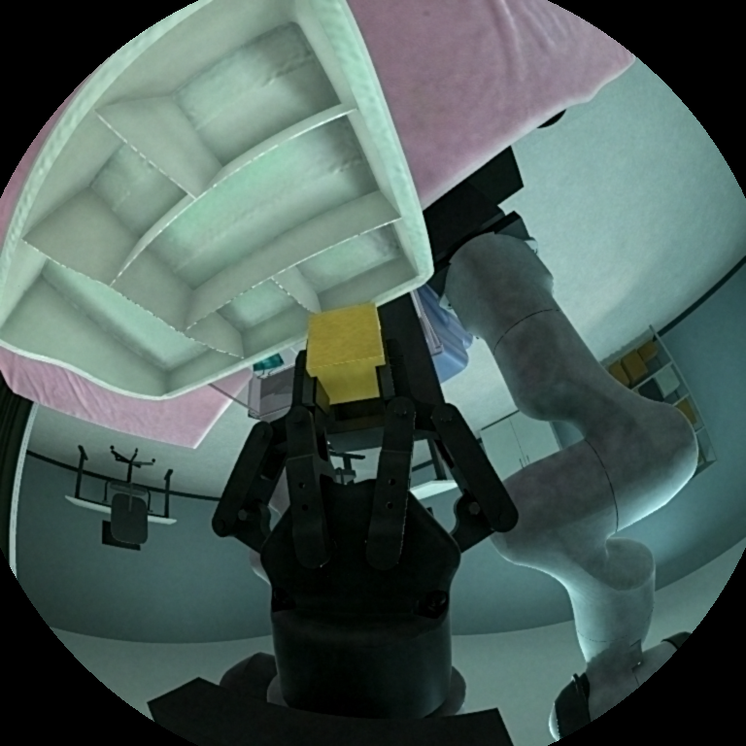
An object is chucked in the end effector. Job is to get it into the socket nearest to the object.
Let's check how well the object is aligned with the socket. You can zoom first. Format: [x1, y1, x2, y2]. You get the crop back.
[290, 300, 440, 450]
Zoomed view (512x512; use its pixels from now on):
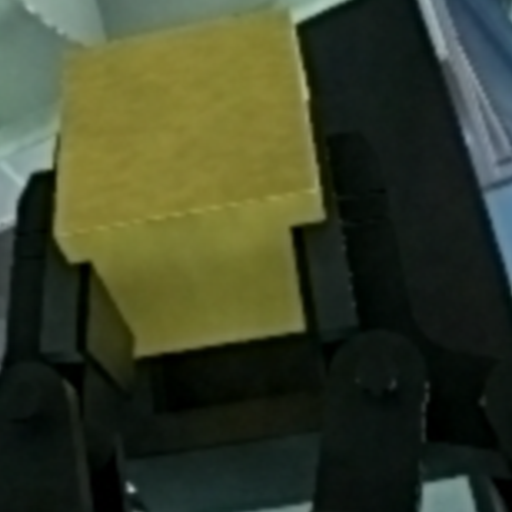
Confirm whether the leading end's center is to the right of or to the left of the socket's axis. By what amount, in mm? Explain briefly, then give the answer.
Leading end at (228,250), socket at (244,309)
Gap along the axis ≈ 20.0 mm
Pushed straight in, it lands at (241,308)
Its miss has a component of 2.7 px left
Scale that way ≈ 5.41 px/mm
Offset = 2.7 / 5.41 = 0.5 mm
Answer: left, 0.5 mm
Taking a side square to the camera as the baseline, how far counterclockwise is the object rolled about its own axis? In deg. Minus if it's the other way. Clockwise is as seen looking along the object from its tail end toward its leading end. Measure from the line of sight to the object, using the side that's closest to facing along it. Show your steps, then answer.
Across its leading end, its midline runs from (127,267) to (332,232)
Square to the camera, that would run from (130,286) to (327,214)
So it's rolled about 13° clockwise
Answer: -13
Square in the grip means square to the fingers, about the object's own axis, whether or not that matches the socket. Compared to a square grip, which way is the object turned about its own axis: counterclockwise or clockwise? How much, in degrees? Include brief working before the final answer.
Across its leading end, its midline runs from (127,267) to (332,232)
Square in the fingers, that would run from (127,262) to (333,238)
So it's rolled about 4° counterclockwise
Answer: counterclockwise, 4°
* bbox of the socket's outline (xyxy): [139, 212, 360, 414]
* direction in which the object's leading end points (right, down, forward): [0.15, 0.54, 0.83]
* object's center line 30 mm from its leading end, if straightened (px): (204,136)
